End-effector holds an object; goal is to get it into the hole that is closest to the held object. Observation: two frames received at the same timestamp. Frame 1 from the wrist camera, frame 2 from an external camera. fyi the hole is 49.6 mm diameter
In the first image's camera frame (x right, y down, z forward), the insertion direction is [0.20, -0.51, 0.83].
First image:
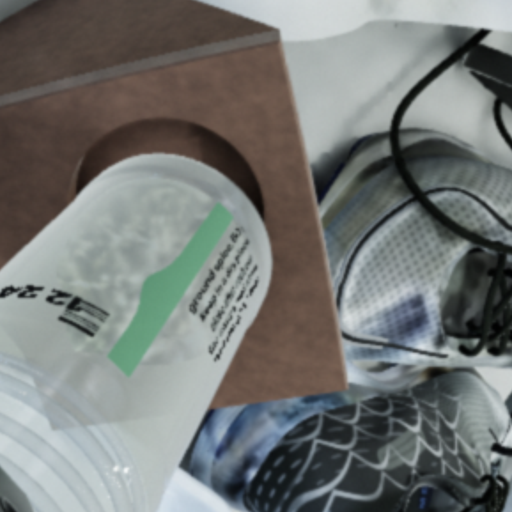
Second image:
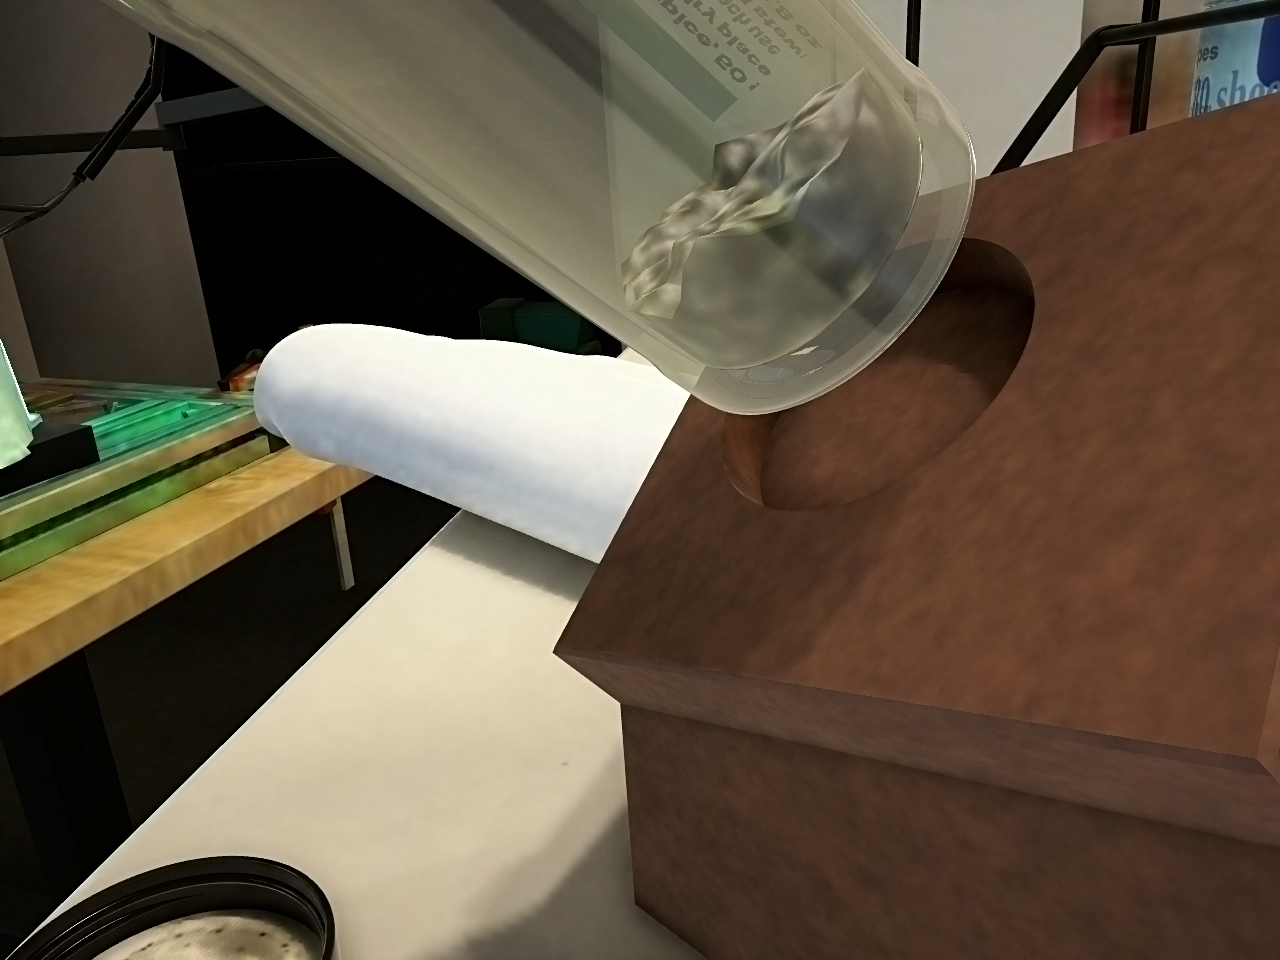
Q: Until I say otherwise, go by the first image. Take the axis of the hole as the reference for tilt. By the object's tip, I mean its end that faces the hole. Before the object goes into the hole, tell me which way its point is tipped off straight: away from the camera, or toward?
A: Toward
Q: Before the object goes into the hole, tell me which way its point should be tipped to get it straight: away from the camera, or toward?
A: Away
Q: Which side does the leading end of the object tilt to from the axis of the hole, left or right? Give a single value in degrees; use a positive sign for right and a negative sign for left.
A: 10.8
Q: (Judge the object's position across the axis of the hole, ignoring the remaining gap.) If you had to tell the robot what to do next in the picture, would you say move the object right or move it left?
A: I'd say move it left.
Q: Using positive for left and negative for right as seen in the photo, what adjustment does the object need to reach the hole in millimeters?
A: +4 mm
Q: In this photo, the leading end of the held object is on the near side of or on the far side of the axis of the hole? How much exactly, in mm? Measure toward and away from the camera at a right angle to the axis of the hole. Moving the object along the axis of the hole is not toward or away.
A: 1 mm to the far side
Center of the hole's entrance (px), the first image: [164, 213]
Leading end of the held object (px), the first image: [172, 249]
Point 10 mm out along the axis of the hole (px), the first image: [159, 228]
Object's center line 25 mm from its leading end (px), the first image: [134, 300]
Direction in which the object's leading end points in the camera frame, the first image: [0.39, -0.52, 0.76]
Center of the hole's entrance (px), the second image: [862, 367]
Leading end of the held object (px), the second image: [816, 257]
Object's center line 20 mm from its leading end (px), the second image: [714, 168]
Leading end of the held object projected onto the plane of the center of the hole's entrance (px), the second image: [886, 347]
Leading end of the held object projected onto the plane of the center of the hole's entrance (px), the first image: [180, 220]
